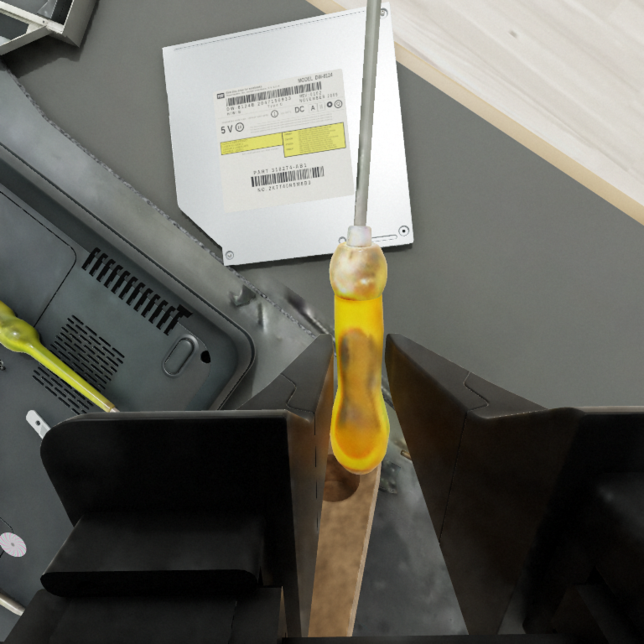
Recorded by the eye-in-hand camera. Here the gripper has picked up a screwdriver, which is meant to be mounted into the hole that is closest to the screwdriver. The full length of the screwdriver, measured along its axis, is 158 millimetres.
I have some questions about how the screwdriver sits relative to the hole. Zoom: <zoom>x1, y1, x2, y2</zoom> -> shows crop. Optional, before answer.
<zoom>200, 304, 540, 644</zoom>
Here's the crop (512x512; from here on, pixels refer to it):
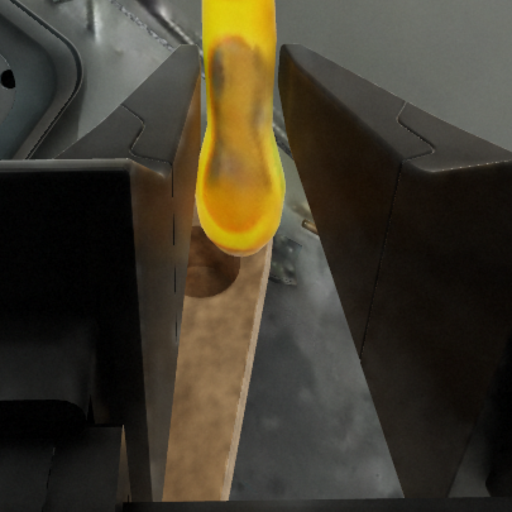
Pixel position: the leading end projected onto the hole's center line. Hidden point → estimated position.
(198, 211)
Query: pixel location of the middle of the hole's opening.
(199, 258)
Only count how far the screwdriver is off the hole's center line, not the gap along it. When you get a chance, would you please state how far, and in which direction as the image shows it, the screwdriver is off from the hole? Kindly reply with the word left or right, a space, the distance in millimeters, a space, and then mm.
right 10 mm
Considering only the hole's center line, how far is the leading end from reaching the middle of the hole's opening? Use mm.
20 mm
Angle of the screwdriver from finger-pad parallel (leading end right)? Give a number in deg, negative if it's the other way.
+1
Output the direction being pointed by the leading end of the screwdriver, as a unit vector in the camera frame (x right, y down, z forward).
[0.03, 0.93, 0.38]
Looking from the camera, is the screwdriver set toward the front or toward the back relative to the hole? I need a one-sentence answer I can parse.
It is set toward the front.
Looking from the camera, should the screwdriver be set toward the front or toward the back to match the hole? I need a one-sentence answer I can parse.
It should be set toward the back.
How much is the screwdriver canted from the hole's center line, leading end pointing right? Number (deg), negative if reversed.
+1
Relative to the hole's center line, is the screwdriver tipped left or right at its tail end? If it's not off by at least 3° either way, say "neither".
neither
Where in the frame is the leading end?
(238, 238)
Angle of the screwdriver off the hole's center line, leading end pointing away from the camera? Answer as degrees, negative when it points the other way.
-8
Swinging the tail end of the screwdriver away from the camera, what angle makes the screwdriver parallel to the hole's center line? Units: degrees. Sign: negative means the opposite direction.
-8
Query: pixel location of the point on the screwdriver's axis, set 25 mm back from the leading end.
(240, 155)
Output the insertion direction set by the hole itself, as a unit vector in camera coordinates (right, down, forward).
[0.03, 0.86, 0.51]
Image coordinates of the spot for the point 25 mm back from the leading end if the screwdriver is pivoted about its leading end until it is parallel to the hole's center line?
(241, 166)
